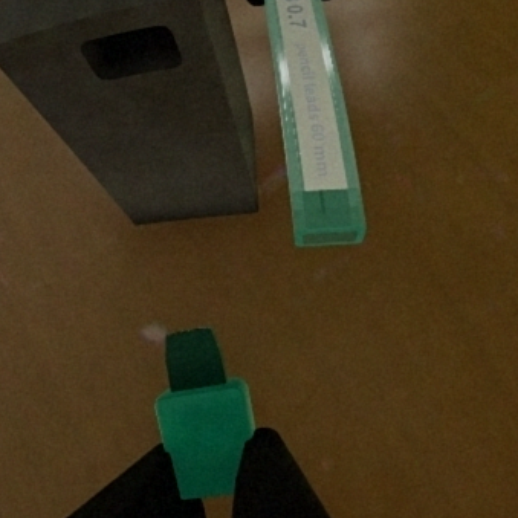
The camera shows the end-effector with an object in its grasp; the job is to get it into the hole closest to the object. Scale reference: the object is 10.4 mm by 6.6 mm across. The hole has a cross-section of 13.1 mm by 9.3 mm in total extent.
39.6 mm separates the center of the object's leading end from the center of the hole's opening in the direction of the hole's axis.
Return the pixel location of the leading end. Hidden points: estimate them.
(189, 330)
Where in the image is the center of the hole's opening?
(131, 54)
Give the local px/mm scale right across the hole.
7.2
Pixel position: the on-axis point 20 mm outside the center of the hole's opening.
(124, 172)
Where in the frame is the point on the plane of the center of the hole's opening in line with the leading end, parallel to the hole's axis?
(187, 61)
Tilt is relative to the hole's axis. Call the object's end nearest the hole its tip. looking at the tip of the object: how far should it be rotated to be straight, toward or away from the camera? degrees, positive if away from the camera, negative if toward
+16°
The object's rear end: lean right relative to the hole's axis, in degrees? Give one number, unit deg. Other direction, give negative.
12
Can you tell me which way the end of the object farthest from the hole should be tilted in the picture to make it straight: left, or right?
Left
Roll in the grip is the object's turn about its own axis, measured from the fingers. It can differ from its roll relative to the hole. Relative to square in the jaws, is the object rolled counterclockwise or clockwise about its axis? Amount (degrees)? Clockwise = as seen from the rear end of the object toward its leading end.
counterclockwise, 2°
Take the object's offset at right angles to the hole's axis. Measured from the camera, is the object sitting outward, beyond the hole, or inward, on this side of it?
Outward
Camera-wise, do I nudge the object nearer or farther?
nearer
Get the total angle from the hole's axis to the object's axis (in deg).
19°
